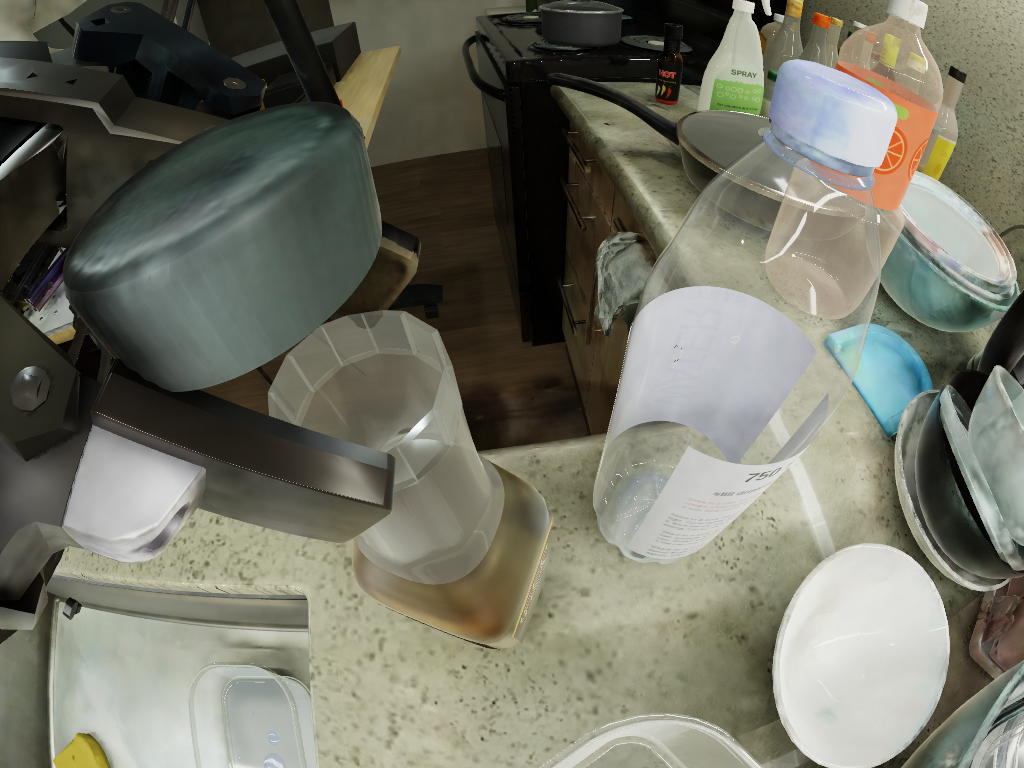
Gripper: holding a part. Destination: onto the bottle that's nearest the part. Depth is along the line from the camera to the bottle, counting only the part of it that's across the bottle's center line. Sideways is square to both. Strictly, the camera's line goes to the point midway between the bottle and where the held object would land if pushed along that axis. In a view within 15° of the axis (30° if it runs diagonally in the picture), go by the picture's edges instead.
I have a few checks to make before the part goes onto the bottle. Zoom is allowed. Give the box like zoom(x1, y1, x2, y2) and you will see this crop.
zoom(110, 80, 610, 580)
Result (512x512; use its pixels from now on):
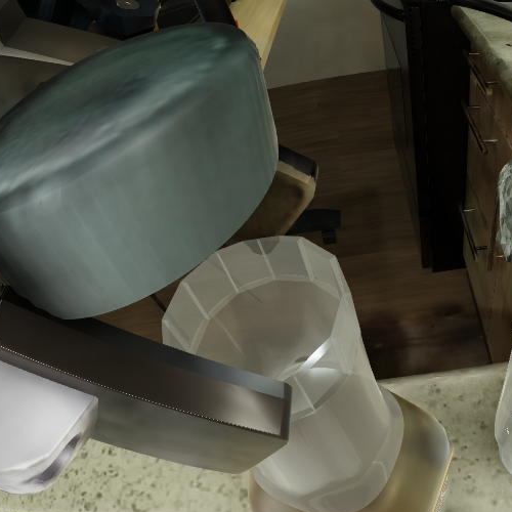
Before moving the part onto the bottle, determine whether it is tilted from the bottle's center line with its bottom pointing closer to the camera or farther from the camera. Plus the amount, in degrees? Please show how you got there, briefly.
Bottom at [132, 192]
10 mm back along its center line: [101, 131]
If it were straight, that would be at [100, 131]
The difference has a component of 0.8 px closer to the camera
At about 2.72 px/mm, that's 0.8 / 2.72 = 0.3 mm
Its back end leans asin(0.3 / 10) = 2° that way, so its bottom points farther from the camera
Answer: 2° farther
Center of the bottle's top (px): [249, 307]
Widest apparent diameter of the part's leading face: 305 px
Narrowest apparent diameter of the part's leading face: 157 px
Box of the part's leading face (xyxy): [11, 108, 280, 321]
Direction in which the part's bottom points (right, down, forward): [0.02, 0.58, 0.82]
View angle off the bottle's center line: 43°
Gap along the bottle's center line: 29.2 mm
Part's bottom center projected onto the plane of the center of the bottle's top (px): [210, 320]
